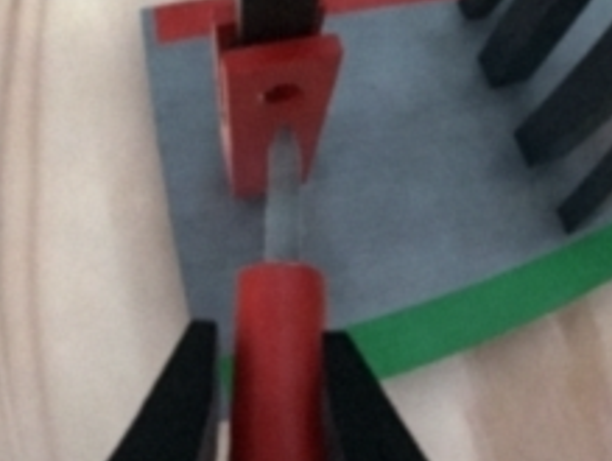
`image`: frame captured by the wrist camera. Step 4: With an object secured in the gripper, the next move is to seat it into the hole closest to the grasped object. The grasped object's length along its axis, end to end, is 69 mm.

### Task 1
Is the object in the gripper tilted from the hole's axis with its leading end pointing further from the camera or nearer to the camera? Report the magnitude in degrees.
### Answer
further, 17°
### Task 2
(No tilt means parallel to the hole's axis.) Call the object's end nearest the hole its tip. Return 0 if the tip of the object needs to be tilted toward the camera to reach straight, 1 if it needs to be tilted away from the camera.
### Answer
0
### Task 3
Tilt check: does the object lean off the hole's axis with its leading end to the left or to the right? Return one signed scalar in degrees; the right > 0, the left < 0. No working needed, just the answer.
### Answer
13
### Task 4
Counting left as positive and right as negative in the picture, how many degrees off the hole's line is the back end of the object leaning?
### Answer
13°
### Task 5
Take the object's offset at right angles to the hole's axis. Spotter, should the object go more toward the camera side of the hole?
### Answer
Yes
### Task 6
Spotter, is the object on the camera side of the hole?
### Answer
No
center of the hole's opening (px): [282, 96]
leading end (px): [285, 126]
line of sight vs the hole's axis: 62°
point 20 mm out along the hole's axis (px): [310, 190]
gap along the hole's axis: 4 mm
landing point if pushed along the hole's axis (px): [280, 109]
